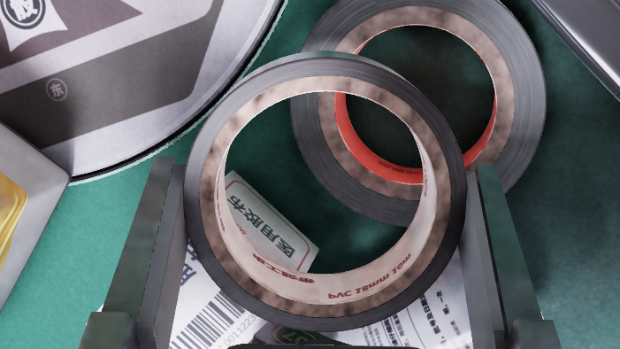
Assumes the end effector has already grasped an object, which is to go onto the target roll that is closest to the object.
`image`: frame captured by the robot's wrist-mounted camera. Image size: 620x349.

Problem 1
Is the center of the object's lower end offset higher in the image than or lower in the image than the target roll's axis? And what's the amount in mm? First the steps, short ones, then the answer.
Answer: Leading end at [324, 180], target roll at [414, 107]
Gap along the axis ≈ 18.6 mm
Pushed straight on, it lands at [338, 160]
Its miss has a component of 56.1 px down in the image
Scale that way ≈ 3.91 px/mm
Offset = 56.1 / 3.91 = 14.3 mm
So: 14.3 mm lower
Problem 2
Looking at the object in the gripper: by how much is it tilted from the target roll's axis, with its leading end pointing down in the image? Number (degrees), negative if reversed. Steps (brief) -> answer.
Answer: Leading end at [324, 180]
10 mm back along its center line: [325, 191]
If it were straight, that would be at [315, 193]
The difference has a component of 1.5 px up in the image
At about 4.38 px/mm, that's 1.5 / 4.38 = 0.3 mm
Its rear end leans asin(0.3 / 10) = 2° that way, so its leading end points down in the image
So: 2
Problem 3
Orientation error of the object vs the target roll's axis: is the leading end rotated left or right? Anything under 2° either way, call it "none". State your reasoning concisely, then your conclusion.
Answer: Leading end at [324, 180]
10 mm back along its center line: [325, 191]
If it were straight, that would be at [315, 193]
The difference has a component of 9.6 px right
At about 4.49 px/mm, that's 9.6 / 4.49 = 2.1 mm
Its rear end leans asin(2.1 / 10) = 12° that way, so its leading end points left
So: left
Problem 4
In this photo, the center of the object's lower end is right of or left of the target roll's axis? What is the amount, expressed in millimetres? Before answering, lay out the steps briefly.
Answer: Leading end at [324, 180], target roll at [414, 107]
Gap along the axis ≈ 18.6 mm
Pushed straight on, it lands at [338, 160]
Its miss has a component of 75.3 px left
Scale that way ≈ 3.96 px/mm
Offset = 75.3 / 3.96 = 19.0 mm
So: 19.0 mm left
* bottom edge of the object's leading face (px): [325, 300]
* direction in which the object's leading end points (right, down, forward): [-0.04, -0.26, 0.97]
